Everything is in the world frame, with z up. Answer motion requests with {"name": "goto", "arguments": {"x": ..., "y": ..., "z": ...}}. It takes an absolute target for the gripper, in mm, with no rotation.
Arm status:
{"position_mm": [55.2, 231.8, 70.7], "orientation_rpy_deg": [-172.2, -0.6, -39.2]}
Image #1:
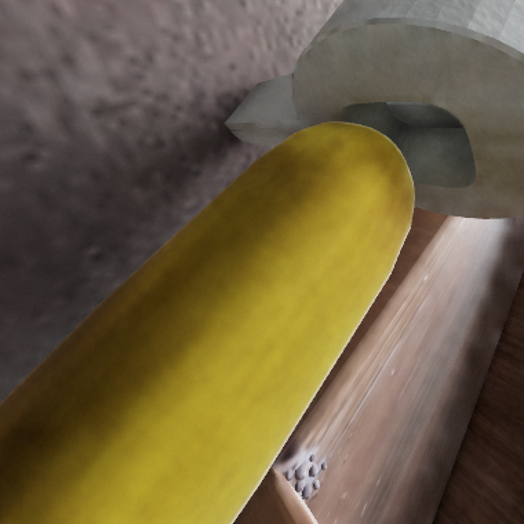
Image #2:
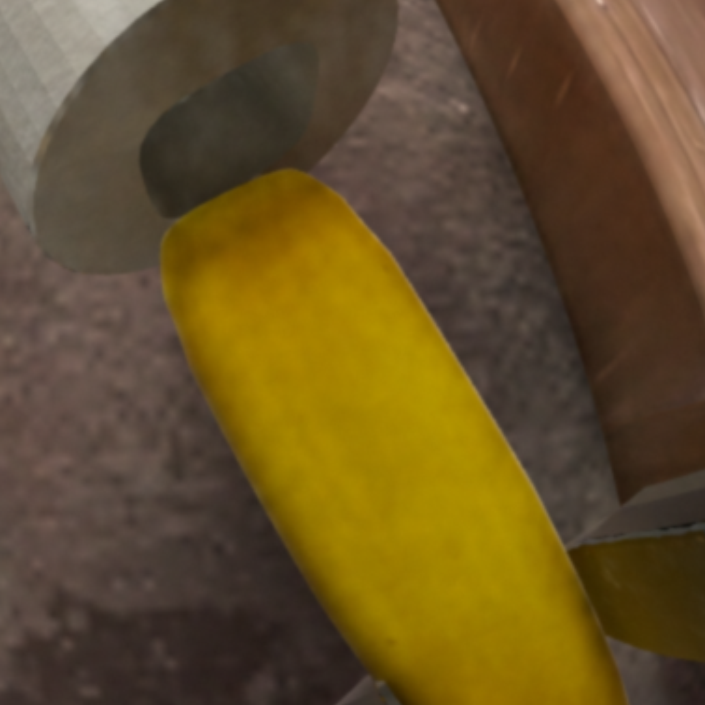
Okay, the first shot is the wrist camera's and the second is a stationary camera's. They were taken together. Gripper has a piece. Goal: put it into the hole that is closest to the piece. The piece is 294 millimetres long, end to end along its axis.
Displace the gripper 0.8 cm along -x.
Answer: {"name": "goto", "arguments": {"x": 47.2, "y": 231.8, "z": 70.7}}
